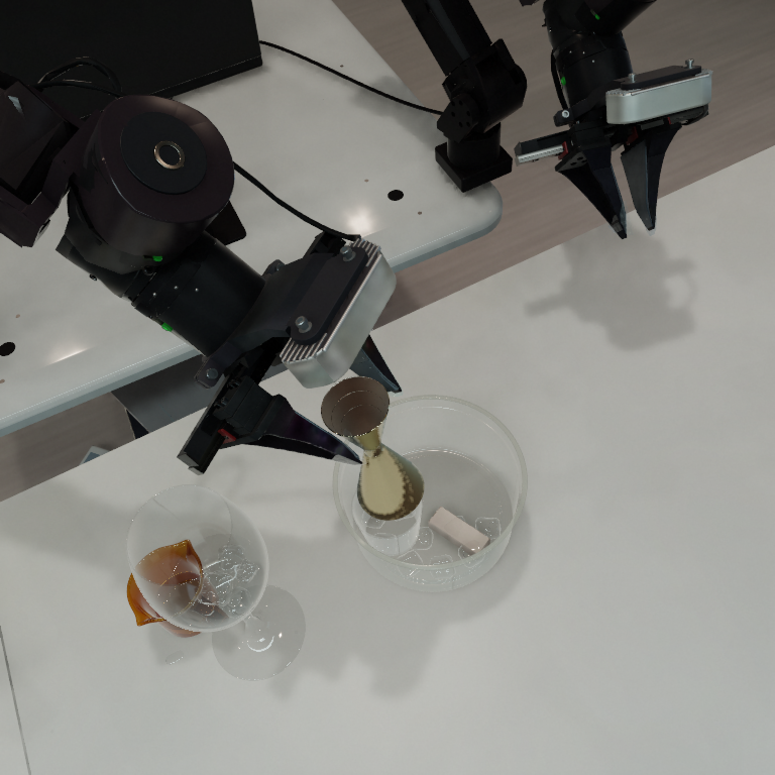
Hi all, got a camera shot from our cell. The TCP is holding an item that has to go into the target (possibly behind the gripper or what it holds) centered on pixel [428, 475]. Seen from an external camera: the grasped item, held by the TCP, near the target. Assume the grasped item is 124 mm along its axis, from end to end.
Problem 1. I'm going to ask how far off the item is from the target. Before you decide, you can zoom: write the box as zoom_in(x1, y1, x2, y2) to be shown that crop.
zoom_in(150, 280, 550, 680)
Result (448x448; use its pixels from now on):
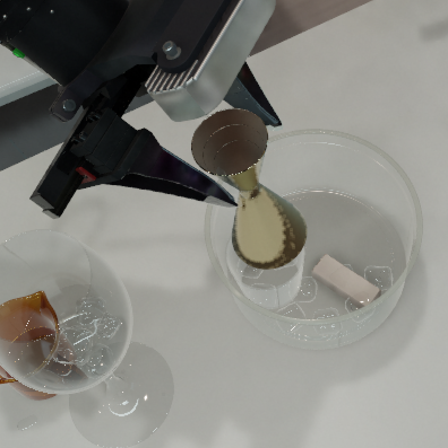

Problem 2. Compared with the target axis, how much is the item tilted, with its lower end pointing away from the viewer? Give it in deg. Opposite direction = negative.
1

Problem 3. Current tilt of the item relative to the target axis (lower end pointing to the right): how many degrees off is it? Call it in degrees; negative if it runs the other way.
6

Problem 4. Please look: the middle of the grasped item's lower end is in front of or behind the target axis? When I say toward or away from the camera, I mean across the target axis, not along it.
in front

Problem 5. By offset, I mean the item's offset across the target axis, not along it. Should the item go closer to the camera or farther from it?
Farther
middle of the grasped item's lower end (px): [269, 233]
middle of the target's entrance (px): [312, 219]
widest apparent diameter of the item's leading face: 77 px
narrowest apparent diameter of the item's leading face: 69 px
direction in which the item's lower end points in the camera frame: [0.18, 0.53, 0.83]
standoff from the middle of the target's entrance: 10.8 mm
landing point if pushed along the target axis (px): [270, 240]
